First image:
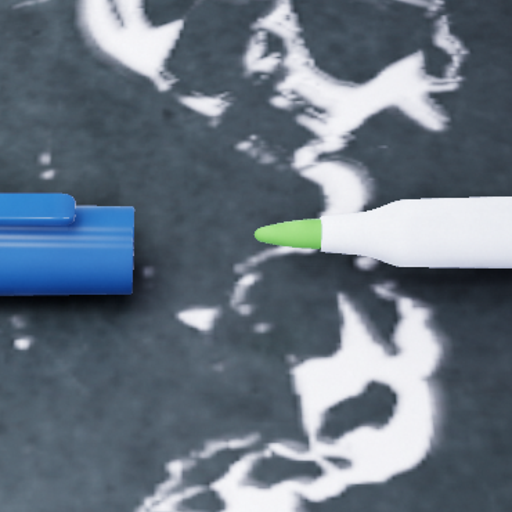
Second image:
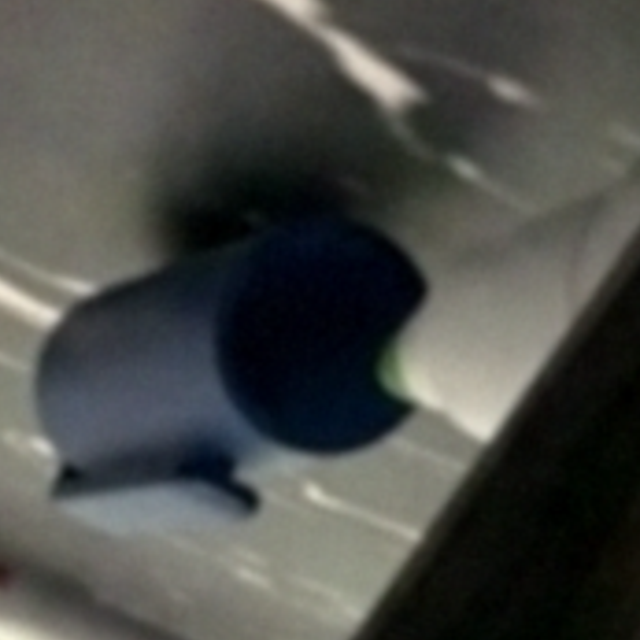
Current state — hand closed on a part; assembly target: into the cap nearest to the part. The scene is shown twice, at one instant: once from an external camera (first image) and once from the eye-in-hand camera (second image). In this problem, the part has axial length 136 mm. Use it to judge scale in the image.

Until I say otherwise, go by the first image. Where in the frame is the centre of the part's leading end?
(254, 234)

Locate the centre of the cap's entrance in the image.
(133, 250)

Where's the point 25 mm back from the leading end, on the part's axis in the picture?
(473, 232)

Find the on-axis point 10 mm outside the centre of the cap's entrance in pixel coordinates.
(216, 250)

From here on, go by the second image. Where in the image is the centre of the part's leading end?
(393, 369)

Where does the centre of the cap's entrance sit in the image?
(329, 336)

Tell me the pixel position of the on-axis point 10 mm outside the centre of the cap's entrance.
(393, 319)

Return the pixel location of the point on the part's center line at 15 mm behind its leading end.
(506, 342)

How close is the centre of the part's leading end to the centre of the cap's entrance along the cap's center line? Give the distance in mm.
14.3 mm

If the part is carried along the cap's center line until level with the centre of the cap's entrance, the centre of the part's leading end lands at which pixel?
(302, 389)

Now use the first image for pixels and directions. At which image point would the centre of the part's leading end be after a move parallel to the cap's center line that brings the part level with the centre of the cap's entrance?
(133, 234)

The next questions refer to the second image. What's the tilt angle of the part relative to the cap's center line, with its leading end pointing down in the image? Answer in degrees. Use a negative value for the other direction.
0.4

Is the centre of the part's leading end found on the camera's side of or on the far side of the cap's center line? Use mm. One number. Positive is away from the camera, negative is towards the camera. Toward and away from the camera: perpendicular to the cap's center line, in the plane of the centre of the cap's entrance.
-1.7

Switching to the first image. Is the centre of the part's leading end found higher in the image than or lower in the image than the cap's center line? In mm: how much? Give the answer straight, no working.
Higher, 1.9 mm

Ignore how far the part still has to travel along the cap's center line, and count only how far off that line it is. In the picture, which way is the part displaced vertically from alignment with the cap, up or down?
Up
